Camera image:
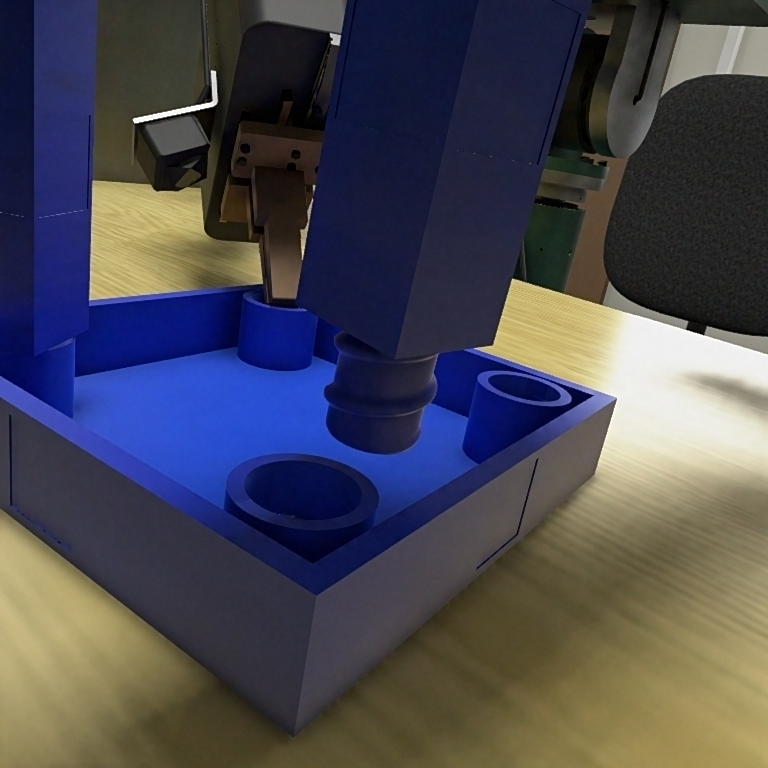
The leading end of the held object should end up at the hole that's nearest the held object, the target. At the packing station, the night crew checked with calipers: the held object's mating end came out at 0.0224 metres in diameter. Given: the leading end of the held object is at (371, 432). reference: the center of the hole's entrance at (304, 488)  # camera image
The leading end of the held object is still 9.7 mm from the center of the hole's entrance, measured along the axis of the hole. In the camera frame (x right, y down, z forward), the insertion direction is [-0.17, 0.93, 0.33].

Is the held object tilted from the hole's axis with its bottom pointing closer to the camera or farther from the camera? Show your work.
Bottom at (371, 432)
50 mm back along its center line: (423, 202)
If it were straight, that would be at (412, 199)
The difference has a component of 1.0 px closer to the camera
At about 0.49 px/mm, that's 1.0 / 0.49 = 2.0 mm
Its back end leans asin(2.0 / 50) = 2° that way, so its bottom points farther from the camera
=> Farther
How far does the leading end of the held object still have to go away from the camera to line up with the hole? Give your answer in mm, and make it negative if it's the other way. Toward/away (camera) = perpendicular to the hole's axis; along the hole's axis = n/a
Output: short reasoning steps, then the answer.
Bottom at (371, 432), hole at (304, 488)
Gap along the axis ≈ 9.7 mm
Pushed straight in, it lands at (364, 472)
Its miss has a component of 24.8 px farther from the camera
Scale that way ≈ 2.19 px/mm
Offset = 24.8 / 2.19 = 11.3 mm
=> -11.3
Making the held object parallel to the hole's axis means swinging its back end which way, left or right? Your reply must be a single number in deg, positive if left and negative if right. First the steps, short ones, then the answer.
Bottom at (371, 432)
50 mm back along its center line: (423, 202)
If it were straight, that would be at (412, 199)
The difference has a component of 11.3 px right
At about 5.18 px/mm, that's 11.3 / 5.18 = 2.2 mm
Its back end leans asin(2.2 / 50) = 3° that way, so its bottom points left
=> 3
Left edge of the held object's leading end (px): (325, 423)
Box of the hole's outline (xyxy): [243, 460, 362, 520]
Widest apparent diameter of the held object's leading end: 94 px
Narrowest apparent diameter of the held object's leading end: 40 px
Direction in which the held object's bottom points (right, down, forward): [-0.21, 0.91, 0.37]
